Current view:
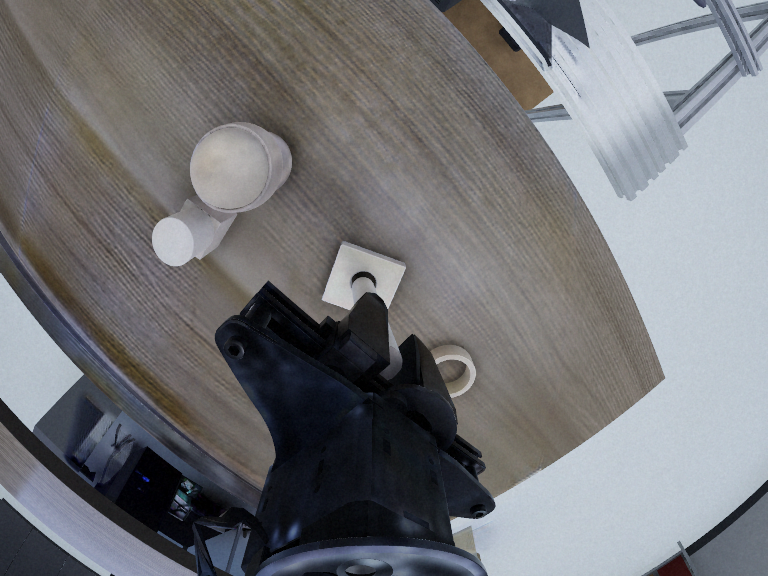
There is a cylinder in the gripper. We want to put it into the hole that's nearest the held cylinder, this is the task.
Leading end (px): (362, 287)
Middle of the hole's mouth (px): (363, 283)
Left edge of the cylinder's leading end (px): (351, 287)
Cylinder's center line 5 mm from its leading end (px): (363, 289)
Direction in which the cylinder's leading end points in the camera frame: [-0.13, -0.23, 0.96]
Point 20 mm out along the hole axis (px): (362, 295)
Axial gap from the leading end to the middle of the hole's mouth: 3 mm
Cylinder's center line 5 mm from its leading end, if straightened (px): (362, 290)
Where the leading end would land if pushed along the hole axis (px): (363, 286)
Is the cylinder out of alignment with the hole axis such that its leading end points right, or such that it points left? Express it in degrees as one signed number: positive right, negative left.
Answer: -6
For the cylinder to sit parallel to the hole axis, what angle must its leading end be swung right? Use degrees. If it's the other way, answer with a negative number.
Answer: 6
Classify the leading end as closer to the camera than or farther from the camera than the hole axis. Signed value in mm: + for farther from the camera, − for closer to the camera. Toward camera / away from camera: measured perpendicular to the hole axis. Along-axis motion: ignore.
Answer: 2
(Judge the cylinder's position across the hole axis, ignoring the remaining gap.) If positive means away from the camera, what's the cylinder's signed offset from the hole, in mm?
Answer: +2 mm
